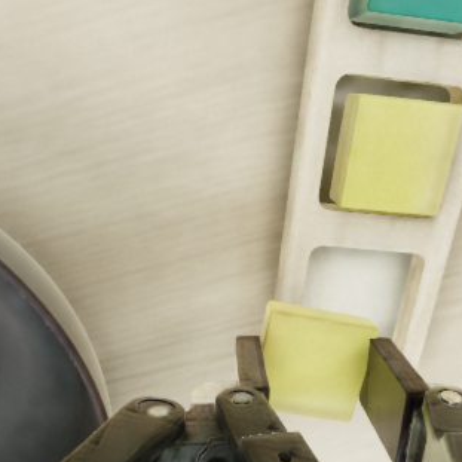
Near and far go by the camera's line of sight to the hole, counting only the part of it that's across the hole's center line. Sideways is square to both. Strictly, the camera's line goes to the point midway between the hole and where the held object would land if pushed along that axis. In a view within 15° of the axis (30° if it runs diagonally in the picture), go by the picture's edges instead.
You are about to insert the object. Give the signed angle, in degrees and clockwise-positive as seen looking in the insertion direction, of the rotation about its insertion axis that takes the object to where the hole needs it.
-6°

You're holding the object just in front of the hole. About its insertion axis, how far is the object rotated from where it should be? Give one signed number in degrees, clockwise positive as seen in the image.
+6°

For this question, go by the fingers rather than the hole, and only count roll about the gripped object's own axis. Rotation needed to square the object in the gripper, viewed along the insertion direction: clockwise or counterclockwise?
Counterclockwise

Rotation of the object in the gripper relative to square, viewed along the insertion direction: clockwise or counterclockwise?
Clockwise

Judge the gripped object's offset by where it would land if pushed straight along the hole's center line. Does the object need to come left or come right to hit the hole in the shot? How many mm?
Right, 22.2 mm

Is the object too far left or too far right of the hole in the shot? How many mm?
Left, 22.2 mm
